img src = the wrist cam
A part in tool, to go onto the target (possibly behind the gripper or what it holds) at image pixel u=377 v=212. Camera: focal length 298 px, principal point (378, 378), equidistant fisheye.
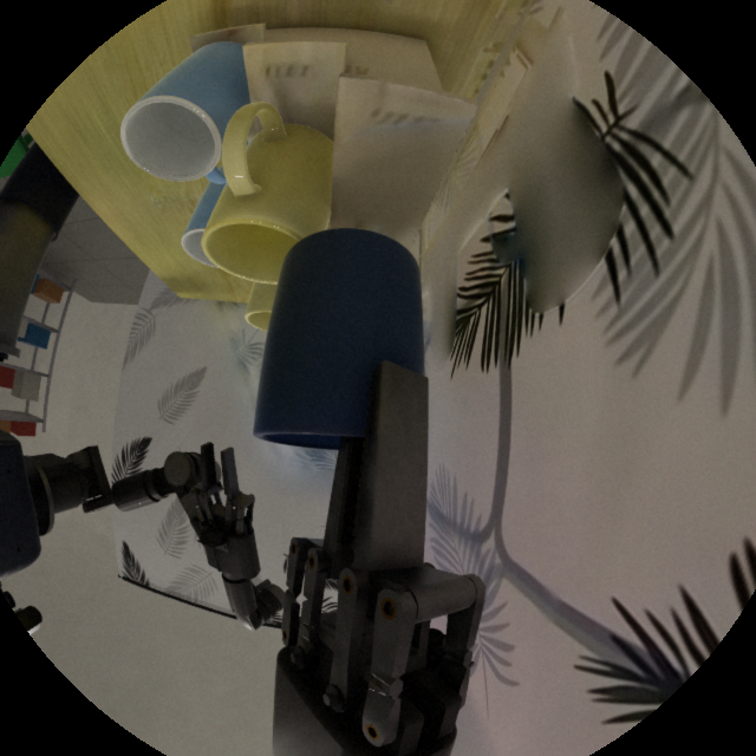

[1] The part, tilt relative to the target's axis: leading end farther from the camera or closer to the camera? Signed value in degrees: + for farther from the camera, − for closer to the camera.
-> +9
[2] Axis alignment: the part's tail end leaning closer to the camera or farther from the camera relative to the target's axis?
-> closer
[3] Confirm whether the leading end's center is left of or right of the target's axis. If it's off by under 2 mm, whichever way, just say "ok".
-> left
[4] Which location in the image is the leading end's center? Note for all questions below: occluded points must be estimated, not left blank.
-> (351, 274)
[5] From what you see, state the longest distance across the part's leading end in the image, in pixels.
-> 134 px
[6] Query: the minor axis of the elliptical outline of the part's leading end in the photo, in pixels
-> 82 px
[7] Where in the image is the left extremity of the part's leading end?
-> (284, 270)
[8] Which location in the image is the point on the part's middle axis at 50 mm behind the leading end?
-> (344, 352)
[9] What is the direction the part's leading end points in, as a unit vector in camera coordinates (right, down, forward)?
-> [0.03, -0.95, 0.31]
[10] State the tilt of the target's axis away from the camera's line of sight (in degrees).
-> 49°
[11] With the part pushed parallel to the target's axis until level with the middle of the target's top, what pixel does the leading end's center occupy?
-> (362, 209)
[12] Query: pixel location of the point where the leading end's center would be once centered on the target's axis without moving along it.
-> (368, 276)
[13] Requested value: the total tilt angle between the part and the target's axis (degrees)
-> 10°
